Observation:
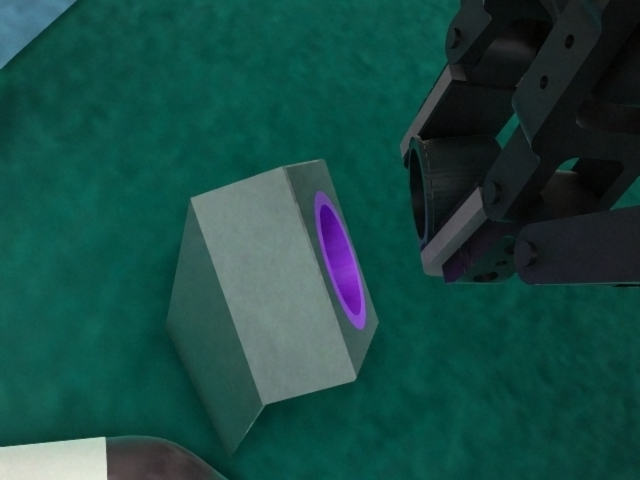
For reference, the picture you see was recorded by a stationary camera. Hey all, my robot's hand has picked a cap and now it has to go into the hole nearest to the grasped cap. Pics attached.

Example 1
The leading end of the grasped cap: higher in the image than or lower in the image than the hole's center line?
Higher
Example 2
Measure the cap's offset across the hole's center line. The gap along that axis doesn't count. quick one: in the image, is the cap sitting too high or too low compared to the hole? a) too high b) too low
a
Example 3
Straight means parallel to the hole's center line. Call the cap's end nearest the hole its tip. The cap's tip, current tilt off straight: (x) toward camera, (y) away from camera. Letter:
x
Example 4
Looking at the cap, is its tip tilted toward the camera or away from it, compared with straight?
toward
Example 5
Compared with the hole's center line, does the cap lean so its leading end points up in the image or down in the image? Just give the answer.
Up
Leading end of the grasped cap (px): (417, 194)
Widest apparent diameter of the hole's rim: 116 px
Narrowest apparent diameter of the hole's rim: 23 px
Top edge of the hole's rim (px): (323, 204)
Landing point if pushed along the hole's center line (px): (329, 222)
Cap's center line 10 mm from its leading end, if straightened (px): (452, 182)
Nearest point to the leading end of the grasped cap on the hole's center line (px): (429, 232)
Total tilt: 17°
